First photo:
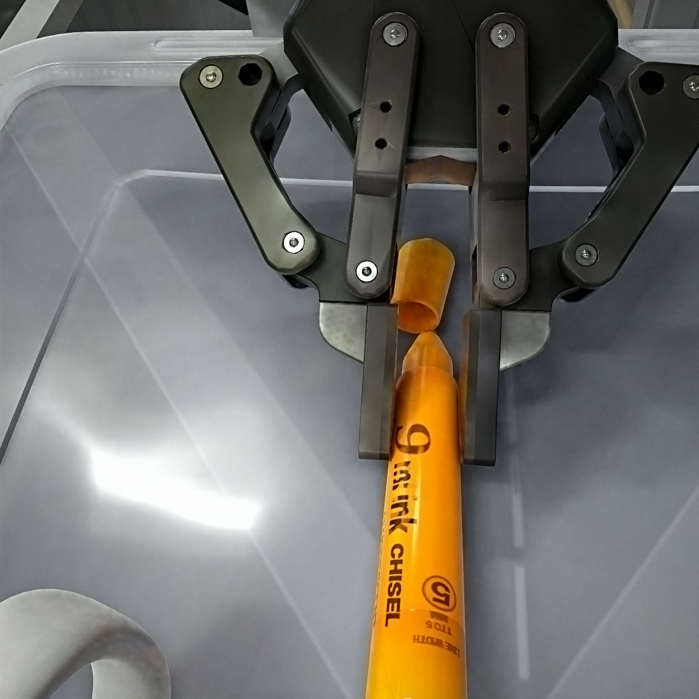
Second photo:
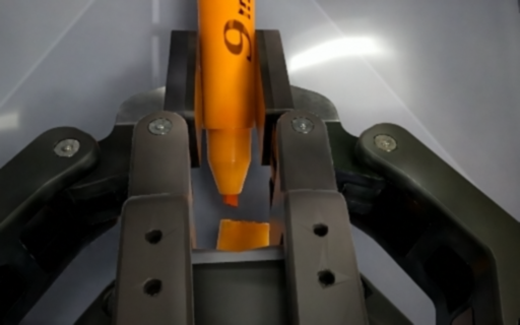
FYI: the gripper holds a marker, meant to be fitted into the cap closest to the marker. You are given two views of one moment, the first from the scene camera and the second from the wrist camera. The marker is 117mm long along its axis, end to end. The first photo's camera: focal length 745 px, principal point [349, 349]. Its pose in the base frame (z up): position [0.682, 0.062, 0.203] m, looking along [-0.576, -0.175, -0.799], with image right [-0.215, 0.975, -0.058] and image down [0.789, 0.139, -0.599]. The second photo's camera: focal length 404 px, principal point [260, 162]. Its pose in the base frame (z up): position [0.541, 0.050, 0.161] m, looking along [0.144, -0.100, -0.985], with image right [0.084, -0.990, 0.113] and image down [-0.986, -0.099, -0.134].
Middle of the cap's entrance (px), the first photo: [413, 316]
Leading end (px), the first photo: [427, 331]
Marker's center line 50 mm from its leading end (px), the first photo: [422, 455]
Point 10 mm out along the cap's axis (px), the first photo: [408, 342]
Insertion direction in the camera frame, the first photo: [0.22, -0.77, 0.60]
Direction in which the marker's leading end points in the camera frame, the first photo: [0.10, -0.63, 0.77]
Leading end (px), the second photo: [231, 207]
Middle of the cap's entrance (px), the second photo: [245, 221]
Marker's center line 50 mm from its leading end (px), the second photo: [228, 52]
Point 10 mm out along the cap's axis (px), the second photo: [247, 191]
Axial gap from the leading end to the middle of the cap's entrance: 4 mm
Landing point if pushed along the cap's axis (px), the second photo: [230, 220]
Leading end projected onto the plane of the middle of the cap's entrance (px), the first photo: [429, 320]
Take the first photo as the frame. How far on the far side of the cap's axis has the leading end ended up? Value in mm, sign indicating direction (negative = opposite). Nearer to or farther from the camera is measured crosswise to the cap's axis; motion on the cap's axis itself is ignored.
0
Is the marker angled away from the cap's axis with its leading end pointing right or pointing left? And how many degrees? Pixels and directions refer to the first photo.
Left, 6 deg
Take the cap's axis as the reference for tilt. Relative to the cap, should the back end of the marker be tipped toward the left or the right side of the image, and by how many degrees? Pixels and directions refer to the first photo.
Toward the left side, 6 degrees
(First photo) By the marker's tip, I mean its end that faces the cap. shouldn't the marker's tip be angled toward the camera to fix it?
yes
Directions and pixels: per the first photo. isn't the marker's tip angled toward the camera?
no
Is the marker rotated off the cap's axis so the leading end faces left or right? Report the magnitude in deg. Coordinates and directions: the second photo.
Right, 6 deg
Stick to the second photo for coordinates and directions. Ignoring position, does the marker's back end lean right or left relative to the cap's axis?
Left
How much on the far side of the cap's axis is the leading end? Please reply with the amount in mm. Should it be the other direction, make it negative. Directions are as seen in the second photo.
0
